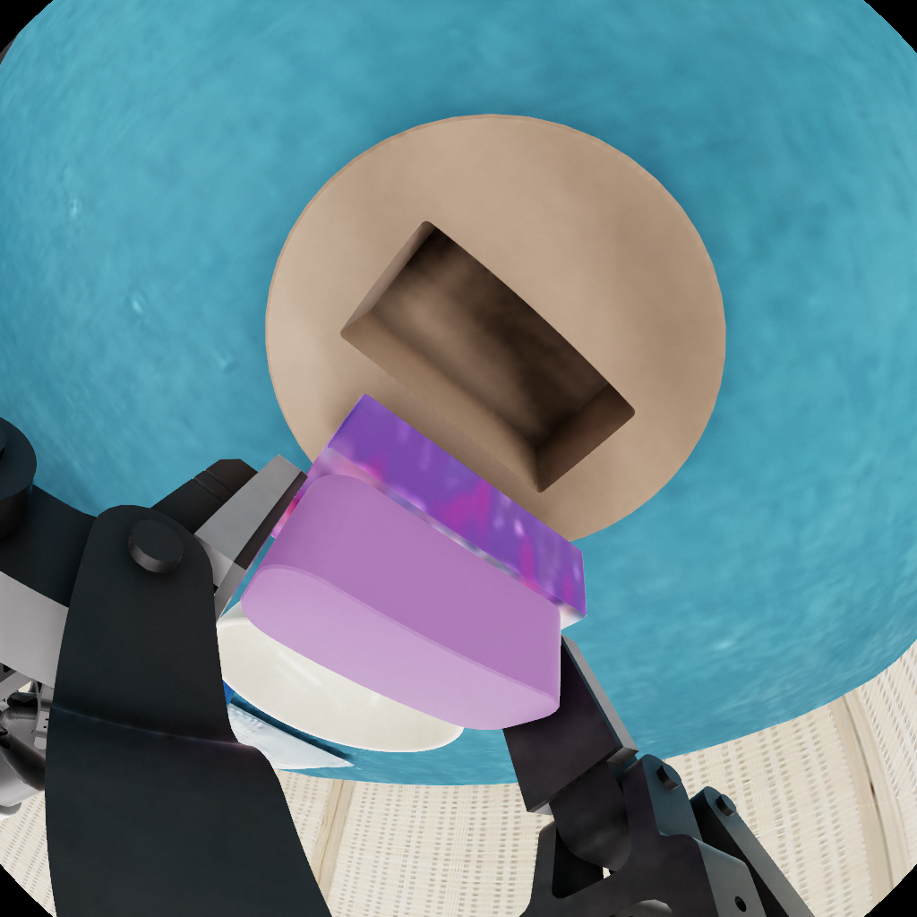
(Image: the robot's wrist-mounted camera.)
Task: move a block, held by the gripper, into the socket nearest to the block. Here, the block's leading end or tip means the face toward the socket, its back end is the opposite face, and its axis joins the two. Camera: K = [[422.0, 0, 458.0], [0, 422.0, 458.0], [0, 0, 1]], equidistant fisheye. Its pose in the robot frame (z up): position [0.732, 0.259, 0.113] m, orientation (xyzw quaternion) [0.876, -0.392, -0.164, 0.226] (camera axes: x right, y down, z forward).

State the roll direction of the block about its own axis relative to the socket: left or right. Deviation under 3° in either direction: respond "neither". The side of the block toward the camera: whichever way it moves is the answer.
neither
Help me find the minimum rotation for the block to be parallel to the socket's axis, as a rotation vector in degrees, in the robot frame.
[0, 4, 0]
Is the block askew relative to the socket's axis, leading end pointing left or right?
right
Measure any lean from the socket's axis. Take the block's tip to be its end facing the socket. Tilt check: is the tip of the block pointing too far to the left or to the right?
right
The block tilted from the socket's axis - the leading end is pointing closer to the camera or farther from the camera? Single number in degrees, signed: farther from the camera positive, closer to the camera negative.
-4
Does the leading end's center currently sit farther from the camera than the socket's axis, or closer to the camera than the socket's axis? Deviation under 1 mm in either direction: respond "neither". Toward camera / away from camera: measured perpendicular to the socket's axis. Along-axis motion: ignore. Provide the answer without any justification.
farther
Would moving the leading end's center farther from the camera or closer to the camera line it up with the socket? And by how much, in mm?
32.3 mm closer
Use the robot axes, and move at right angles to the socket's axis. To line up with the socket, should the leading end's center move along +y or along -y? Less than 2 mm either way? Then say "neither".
+y
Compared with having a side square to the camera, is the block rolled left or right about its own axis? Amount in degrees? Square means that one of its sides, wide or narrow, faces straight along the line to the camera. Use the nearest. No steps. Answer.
26° right
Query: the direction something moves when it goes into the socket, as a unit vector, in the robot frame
[0.00, 0.00, -1.00]
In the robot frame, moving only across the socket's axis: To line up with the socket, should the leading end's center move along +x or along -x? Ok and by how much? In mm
29.9 mm +x
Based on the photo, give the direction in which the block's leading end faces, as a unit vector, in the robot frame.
[0.07, 0.01, -1.00]
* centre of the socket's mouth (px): [491, 370]
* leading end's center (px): [442, 519]
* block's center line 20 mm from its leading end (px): [424, 588]
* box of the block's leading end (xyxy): [303, 391, 584, 604]
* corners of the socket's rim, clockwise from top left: [425, 218], [637, 412], [539, 494], [337, 334]
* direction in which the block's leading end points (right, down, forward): [0.15, -0.57, 0.80]
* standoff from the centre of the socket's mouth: 13.8 mm
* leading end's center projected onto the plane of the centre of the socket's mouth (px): [450, 484]
